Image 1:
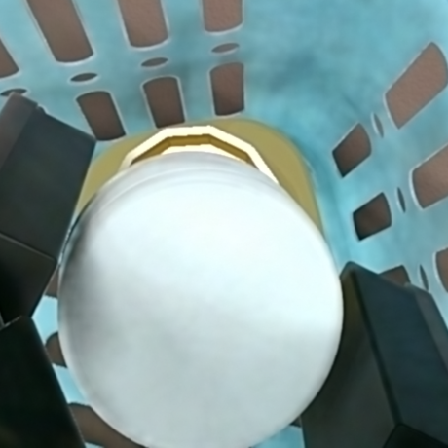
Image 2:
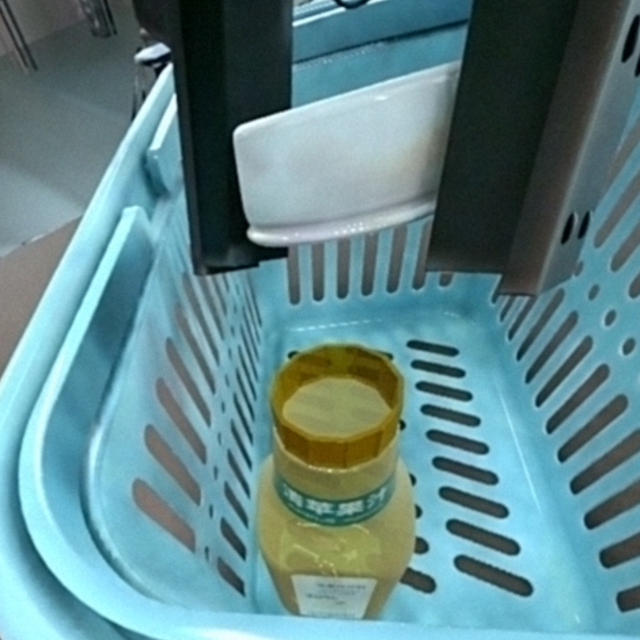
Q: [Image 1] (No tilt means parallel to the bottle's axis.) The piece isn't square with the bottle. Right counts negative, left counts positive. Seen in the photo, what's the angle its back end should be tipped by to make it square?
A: 6°
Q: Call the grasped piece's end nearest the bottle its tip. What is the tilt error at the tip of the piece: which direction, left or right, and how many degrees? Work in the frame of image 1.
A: Left, 6°
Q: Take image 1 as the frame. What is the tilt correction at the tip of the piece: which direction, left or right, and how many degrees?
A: Right, 6°
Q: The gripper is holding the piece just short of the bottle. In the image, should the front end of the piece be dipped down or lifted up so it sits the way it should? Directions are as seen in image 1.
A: down
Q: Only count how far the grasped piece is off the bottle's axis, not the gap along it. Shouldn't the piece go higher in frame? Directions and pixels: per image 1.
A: Yes
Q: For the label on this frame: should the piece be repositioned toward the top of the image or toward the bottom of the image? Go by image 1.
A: Top
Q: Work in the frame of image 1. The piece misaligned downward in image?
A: Yes
